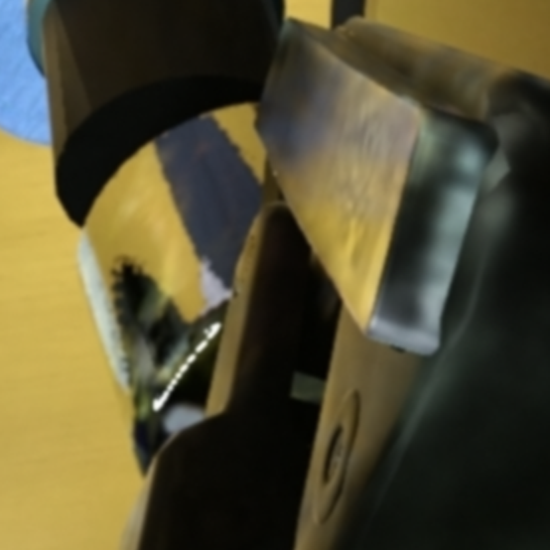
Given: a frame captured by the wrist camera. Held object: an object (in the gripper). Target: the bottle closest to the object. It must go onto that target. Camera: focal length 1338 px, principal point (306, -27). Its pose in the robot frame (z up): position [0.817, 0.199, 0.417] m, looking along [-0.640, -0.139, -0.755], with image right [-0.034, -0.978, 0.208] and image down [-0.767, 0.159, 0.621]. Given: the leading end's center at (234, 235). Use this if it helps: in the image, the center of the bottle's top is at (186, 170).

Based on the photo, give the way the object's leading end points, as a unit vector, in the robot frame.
[-0.15, 0.15, -0.98]
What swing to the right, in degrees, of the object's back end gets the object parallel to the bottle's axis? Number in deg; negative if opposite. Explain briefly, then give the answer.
Leading end at (234, 235)
20 mm back along its center line: (289, 349)
If it were straight, that would be at (264, 373)
The difference has a component of 28.8 px to the right
At about 9.09 px/mm, that's 28.8 / 9.09 = 3.2 mm
Its back end leans asin(3.2 / 20) = 9° that way, so its leading end points to the left
Answer: -9
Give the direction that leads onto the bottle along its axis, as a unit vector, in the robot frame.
[0.00, 0.00, -1.00]
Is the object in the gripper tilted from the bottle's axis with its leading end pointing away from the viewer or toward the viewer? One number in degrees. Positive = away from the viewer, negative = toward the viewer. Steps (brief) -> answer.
If it were straight, the object would be seen about 51° from end-on
It's seen about 44° from end-on
Its back end leans 51 - 44 = 7° toward the viewer, so its leading end points away from the viewer
Answer: 7
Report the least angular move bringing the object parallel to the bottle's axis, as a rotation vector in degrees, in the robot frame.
[-9, -9, 0]
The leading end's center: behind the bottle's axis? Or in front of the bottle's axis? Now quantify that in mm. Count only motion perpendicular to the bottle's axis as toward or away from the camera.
0.5 mm in front
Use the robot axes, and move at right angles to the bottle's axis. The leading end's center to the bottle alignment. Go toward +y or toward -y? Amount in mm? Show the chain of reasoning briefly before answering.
Move to the right ≈ -4.3 mm, along [0.05, -1.00, 0.00]
Move away from the viewer ≈ 0.5 mm, along [-1.00, -0.05, 0.00]
y: -4.3 × -1.0 + 0.5 × -0.05 = 4.3 mm
Answer: 4.3 mm +y
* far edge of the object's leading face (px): (259, 343)
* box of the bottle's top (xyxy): [54, 74, 312, 256]
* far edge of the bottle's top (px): (203, 252)
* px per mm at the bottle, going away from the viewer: 5.3
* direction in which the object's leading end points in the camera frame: [-0.35, -0.47, 0.81]
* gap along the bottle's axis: 12.4 mm
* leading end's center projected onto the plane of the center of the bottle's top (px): (218, 160)
